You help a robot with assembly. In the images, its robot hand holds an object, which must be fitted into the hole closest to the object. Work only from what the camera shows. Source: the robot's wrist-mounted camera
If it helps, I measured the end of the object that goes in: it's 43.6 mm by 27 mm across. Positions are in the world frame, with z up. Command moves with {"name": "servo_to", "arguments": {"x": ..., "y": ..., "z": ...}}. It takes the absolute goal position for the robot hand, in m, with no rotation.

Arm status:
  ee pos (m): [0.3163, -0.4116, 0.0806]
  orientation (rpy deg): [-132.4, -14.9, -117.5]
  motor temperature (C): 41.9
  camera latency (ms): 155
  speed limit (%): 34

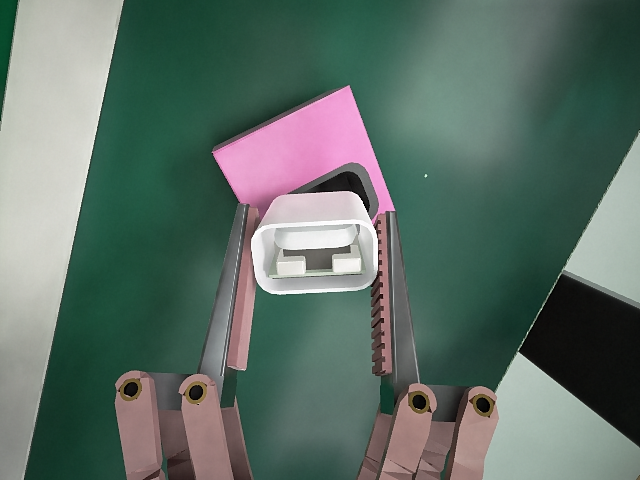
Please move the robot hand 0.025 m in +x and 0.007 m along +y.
{"name": "servo_to", "arguments": {"x": 0.3413, "y": -0.4046, "z": 0.0806}}

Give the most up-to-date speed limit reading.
34%
